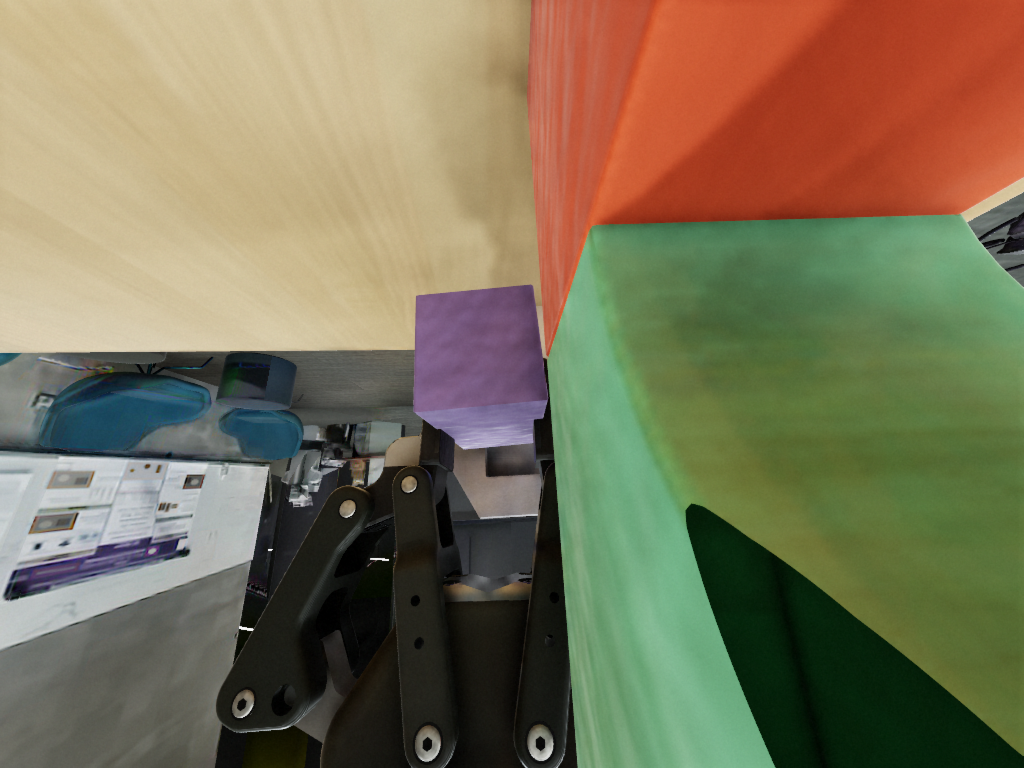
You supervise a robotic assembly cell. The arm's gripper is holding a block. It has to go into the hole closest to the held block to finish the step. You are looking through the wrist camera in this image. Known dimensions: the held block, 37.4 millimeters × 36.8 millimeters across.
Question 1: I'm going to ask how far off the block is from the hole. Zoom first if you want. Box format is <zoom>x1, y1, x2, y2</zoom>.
<zoom>370, 310, 600, 540</zoom>
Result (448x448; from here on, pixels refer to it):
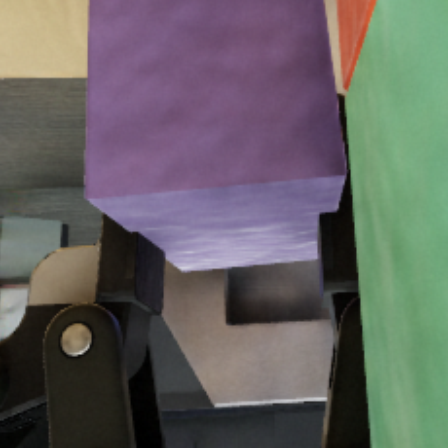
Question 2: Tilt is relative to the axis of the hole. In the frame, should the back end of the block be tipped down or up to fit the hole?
down
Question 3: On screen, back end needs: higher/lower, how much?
Lower, 3°
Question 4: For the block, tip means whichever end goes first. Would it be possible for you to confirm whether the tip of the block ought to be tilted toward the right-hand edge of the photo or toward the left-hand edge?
It ought to be tilted toward the left-hand edge.
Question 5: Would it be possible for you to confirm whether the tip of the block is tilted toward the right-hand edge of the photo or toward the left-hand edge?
It is tilted toward the right-hand edge.
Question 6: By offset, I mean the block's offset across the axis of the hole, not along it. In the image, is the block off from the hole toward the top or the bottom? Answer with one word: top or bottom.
top
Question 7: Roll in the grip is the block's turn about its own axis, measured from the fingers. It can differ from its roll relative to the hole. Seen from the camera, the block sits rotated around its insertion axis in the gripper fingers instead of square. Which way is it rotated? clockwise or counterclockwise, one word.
counterclockwise
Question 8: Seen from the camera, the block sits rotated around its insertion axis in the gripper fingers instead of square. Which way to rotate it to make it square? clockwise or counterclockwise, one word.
clockwise
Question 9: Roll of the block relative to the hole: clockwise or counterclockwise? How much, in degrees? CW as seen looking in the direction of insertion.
Counterclockwise, 2 degrees
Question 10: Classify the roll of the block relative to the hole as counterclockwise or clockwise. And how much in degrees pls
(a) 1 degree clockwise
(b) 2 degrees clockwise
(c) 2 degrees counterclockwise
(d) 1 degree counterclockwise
c
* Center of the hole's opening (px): (293, 247)
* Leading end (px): (248, 194)
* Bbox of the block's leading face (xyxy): [176, 122, 325, 271]
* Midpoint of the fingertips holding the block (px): (234, 116)
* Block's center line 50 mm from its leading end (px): (227, 125)
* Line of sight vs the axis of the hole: 7 degrees
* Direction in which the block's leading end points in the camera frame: [0.03, 0.33, 0.94]
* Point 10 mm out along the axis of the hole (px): (294, 243)
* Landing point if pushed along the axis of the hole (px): (249, 199)
